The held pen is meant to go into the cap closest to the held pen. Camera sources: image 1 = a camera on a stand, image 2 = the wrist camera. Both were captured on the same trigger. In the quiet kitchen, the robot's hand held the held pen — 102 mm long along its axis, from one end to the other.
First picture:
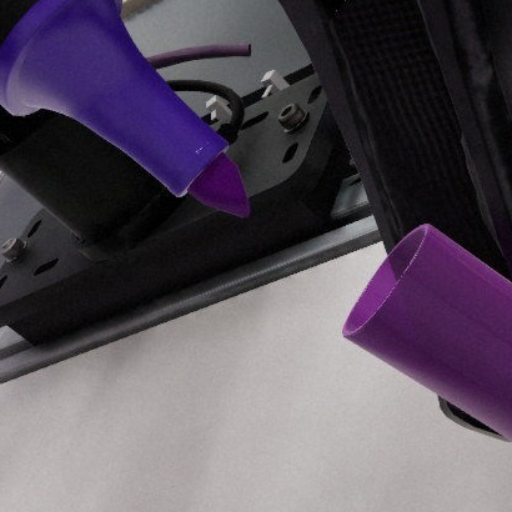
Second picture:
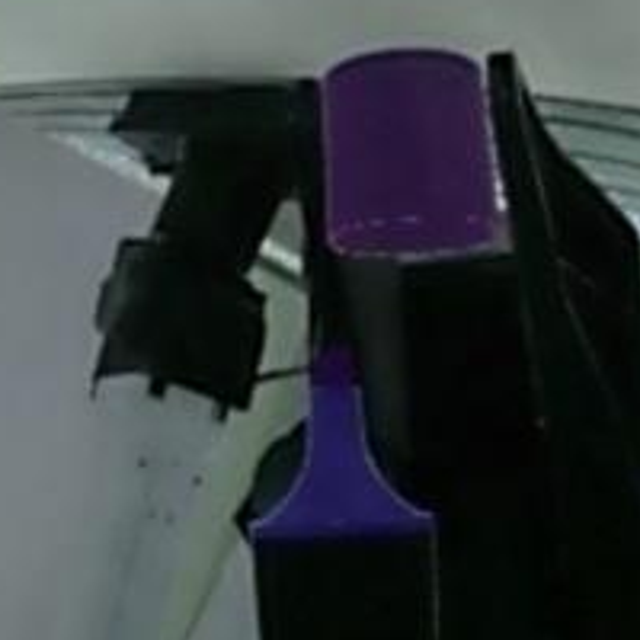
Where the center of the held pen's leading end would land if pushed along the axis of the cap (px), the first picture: (385, 301)

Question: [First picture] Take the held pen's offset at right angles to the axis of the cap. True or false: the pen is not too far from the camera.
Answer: True

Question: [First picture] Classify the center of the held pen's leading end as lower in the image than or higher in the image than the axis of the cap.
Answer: Lower

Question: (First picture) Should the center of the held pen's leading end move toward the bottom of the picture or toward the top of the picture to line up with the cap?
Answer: Up
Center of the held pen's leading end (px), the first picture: (250, 212)
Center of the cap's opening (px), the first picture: (383, 280)

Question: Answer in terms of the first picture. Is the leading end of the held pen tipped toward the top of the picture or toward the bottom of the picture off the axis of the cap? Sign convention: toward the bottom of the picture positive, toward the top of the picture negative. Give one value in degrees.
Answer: +8

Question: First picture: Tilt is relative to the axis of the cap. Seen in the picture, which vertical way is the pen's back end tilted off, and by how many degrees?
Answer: Up, 8°
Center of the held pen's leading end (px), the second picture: (331, 345)
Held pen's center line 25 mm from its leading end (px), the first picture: (73, 55)
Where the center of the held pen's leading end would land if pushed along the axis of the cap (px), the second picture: (326, 233)
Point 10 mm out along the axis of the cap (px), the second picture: (418, 297)
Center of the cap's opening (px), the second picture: (414, 237)
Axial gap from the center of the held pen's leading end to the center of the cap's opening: 17.9 mm
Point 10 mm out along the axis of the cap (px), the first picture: (315, 235)
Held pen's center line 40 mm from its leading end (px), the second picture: (347, 611)

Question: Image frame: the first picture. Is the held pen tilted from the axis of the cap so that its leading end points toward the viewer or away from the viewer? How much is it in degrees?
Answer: Toward, 1°
